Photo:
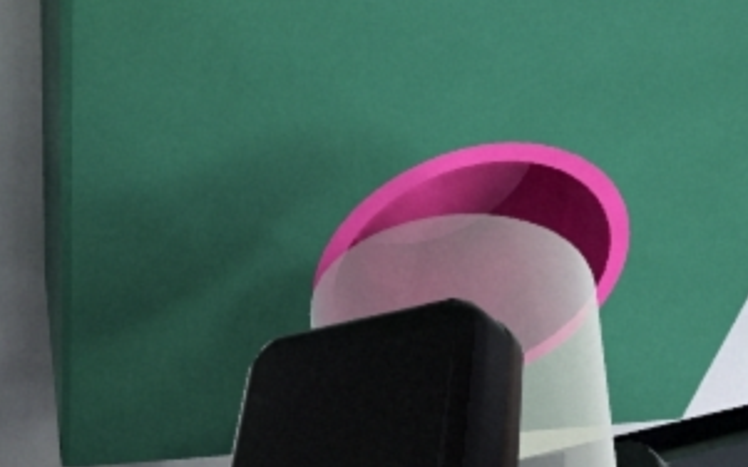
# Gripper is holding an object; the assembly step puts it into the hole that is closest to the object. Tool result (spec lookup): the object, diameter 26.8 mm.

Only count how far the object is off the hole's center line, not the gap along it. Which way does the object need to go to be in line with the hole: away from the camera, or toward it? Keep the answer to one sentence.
It needs to go away from the camera.
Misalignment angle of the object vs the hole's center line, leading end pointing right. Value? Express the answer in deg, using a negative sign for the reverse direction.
12
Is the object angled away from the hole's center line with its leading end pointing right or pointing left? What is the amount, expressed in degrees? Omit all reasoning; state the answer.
12° right
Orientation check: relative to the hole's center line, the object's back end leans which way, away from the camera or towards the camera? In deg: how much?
5° away
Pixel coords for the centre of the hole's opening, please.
(476, 277)
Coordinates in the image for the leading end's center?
(454, 306)
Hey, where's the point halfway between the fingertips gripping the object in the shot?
(479, 409)
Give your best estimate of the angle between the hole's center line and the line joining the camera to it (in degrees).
47
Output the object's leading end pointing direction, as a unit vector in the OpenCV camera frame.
[-0.13, -0.83, 0.54]
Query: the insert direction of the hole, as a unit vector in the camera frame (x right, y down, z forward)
[-0.32, -0.72, 0.62]
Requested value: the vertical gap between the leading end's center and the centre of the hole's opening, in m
0.0053
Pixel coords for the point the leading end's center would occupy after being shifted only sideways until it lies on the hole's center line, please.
(492, 314)
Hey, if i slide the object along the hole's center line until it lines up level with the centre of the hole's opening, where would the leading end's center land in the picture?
(439, 268)
